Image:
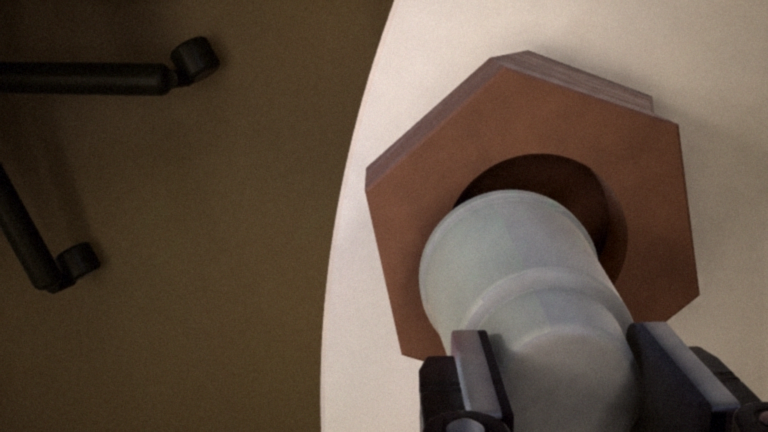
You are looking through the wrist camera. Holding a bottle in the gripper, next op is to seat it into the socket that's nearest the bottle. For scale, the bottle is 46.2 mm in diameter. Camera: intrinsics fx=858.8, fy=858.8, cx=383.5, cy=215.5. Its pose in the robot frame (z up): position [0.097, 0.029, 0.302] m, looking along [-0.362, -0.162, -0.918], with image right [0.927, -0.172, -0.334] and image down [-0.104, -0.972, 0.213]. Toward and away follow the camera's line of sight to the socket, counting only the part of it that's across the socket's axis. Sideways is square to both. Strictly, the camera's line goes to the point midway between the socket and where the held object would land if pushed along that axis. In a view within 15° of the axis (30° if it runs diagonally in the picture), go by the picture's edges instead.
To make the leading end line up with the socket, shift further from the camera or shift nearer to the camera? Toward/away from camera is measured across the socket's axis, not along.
nearer

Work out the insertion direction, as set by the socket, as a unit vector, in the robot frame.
[-0.33, 0.09, -0.94]

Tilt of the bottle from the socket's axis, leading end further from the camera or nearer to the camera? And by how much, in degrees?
0°

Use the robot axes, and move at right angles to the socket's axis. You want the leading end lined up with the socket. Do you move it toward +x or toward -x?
+x

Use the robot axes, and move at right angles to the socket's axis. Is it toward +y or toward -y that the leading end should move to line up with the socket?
+y

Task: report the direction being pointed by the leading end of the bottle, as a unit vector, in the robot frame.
[-0.34, 0.10, -0.94]

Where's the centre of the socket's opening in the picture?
(535, 244)

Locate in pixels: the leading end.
(506, 274)

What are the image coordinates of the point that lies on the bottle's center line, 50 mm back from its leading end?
(544, 353)

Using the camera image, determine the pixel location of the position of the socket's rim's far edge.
(575, 319)

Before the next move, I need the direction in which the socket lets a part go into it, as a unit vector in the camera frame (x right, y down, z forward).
[-0.01, -0.26, 0.97]

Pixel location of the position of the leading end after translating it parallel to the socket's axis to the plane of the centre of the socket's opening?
(504, 270)

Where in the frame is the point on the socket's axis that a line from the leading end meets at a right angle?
(538, 248)
